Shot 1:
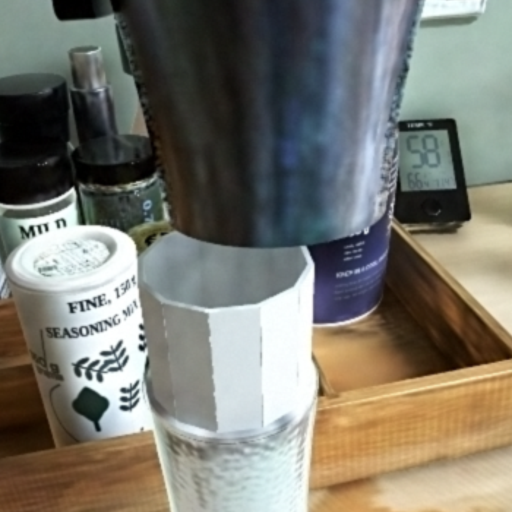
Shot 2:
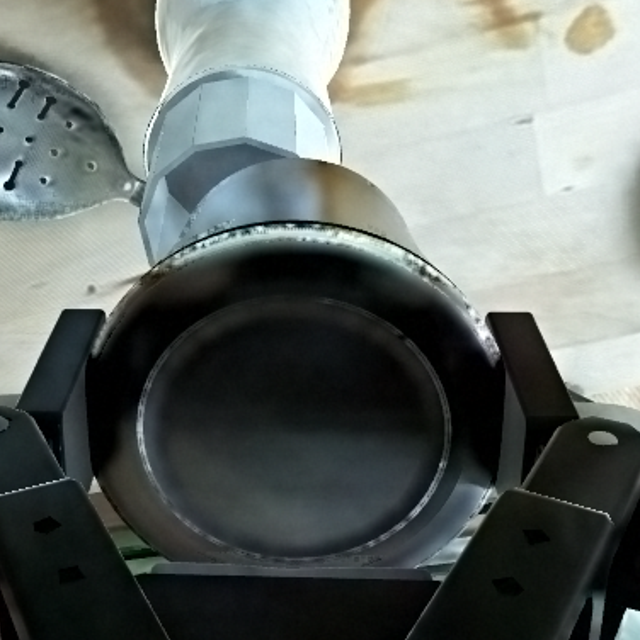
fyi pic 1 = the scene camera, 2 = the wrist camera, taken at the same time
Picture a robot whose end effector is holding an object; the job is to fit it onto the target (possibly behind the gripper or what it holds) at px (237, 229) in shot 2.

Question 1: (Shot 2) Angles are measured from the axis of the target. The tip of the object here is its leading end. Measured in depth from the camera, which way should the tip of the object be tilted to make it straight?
Toward the camera
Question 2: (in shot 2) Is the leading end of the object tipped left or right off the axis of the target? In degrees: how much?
Right, 1.4°
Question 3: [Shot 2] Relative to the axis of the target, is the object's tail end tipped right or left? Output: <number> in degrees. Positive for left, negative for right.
1.4
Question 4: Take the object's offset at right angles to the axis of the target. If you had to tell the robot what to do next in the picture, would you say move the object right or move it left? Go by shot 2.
I'd say move it left.
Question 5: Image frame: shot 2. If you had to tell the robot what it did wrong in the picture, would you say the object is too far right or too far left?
I'd say it's too far right.
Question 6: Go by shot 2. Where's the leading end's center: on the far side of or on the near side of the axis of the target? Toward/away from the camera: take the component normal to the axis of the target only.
Far side
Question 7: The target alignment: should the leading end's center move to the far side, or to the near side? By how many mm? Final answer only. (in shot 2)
Near side, 1.6 mm
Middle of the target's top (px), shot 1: x=223, y=260
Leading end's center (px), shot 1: x=274, y=205
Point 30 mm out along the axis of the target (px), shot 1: x=216, y=136
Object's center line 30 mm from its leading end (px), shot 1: x=269, y=59
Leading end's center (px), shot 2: x=295, y=271
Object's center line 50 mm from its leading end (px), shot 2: x=293, y=396
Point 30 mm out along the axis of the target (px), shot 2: x=233, y=303
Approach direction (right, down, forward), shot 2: [0.05, -0.52, 0.85]
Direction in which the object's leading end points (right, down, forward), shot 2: [0.08, -0.42, 0.90]
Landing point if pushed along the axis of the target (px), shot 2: x=293, y=236
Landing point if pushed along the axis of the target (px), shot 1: x=274, y=264
